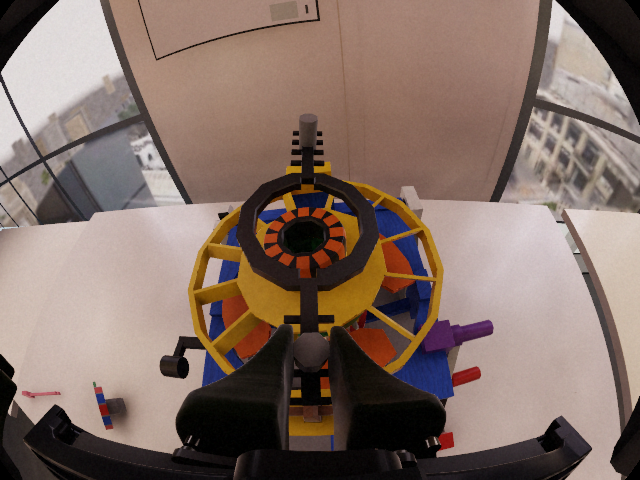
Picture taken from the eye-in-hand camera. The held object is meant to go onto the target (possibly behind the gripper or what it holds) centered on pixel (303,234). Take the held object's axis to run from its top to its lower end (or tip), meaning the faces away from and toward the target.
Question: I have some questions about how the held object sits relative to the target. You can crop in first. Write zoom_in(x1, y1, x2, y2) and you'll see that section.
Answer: zoom_in(170, 30, 530, 390)
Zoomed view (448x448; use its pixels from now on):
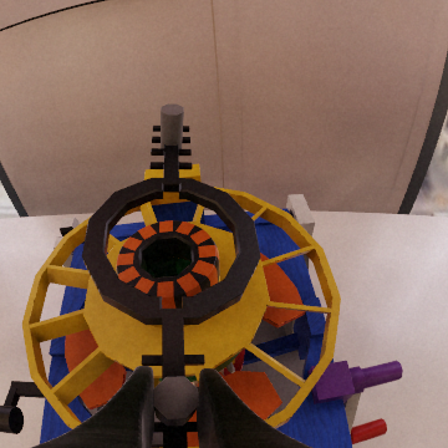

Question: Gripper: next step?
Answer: Tilt the held object's top 7.7° left and 8.2° away from the camera, pivoting on its lower end. Move the held object 4.0 mm left and 18.6 mm away from the camera. Then guide it straight on.

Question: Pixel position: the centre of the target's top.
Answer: (165, 254)

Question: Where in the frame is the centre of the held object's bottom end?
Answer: (171, 246)

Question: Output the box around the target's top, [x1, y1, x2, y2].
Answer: [116, 220, 216, 297]

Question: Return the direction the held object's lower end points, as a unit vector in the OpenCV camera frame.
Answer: [-0.06, 0.55, 0.83]

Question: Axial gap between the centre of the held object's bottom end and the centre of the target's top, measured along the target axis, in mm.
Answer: 25.8 mm

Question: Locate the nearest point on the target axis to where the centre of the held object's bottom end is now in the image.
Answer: (158, 223)

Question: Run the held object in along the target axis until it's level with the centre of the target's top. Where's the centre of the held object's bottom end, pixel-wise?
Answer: (177, 277)

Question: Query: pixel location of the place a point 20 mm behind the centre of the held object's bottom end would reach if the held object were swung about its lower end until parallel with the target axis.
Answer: (165, 217)

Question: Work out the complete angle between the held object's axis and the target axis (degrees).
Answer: 11.3
